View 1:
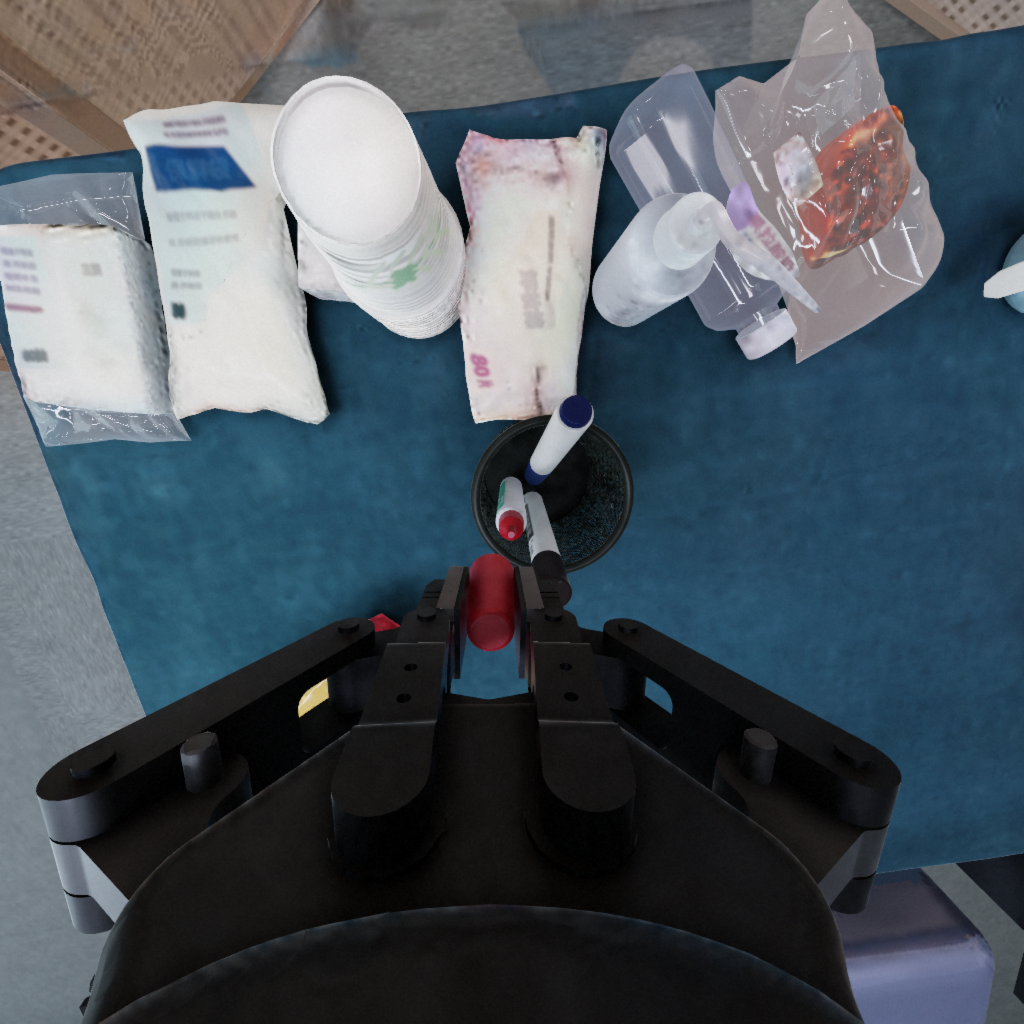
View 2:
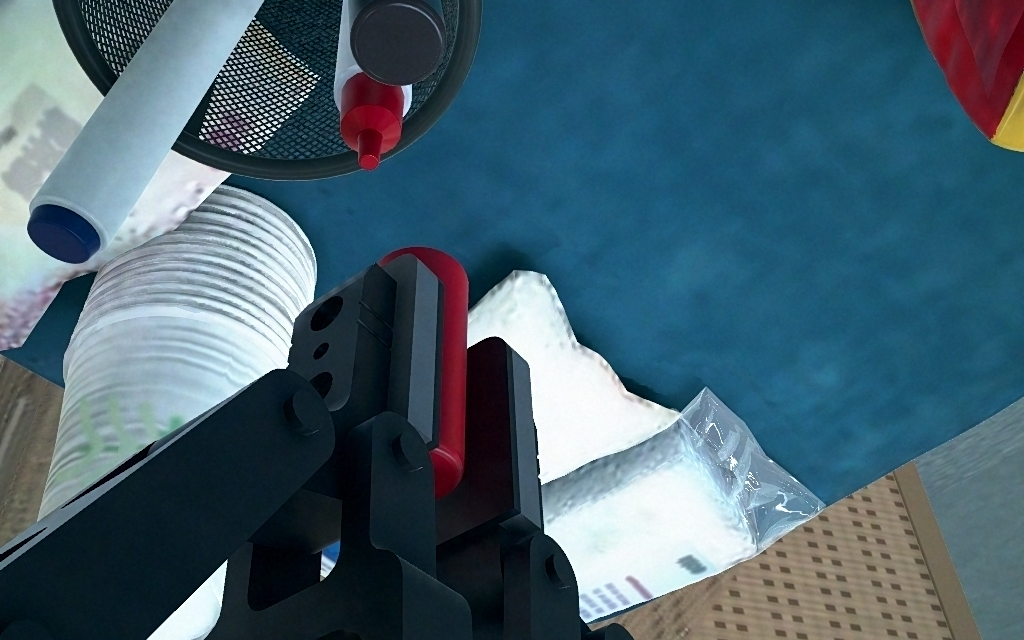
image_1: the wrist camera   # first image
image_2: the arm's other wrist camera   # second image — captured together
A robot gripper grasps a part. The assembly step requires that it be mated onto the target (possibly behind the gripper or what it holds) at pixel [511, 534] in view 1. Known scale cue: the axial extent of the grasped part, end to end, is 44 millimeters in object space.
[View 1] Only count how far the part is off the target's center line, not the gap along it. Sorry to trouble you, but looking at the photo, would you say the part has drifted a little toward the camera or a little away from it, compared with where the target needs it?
away
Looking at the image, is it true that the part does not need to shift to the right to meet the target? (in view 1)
No
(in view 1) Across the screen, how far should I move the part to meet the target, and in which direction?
9.3 mm to the right
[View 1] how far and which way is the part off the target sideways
9.3 mm left
